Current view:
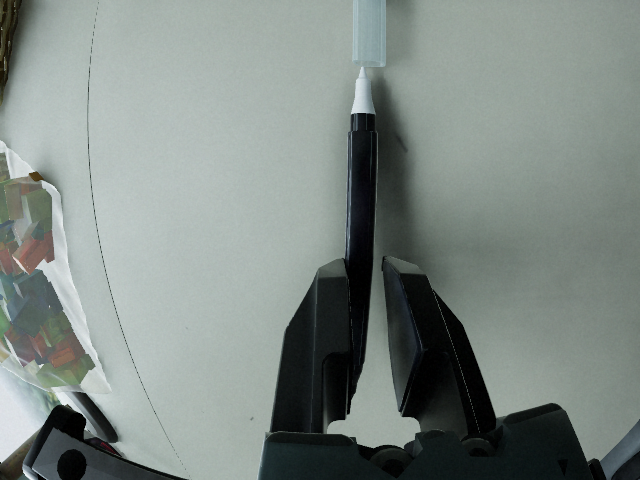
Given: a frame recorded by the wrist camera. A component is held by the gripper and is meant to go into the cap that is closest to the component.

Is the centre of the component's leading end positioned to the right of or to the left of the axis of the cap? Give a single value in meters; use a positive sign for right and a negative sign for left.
-0.0020
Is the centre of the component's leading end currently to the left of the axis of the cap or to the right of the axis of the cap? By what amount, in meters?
0.0020 m left
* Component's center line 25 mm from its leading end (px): [363, 137]
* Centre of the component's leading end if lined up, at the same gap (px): [369, 65]
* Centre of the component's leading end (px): [363, 66]
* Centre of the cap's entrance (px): [369, 63]
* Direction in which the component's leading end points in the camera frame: [0.01, -0.97, -0.23]
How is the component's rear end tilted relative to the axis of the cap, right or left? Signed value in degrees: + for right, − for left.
1.7
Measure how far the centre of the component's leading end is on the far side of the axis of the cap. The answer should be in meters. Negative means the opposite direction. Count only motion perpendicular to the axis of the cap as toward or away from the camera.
0.0021
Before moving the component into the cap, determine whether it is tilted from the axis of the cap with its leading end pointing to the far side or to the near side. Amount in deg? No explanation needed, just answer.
7.8 degrees to the far side
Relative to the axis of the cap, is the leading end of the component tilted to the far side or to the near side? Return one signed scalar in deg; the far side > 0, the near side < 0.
7.8
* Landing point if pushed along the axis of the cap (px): [363, 64]
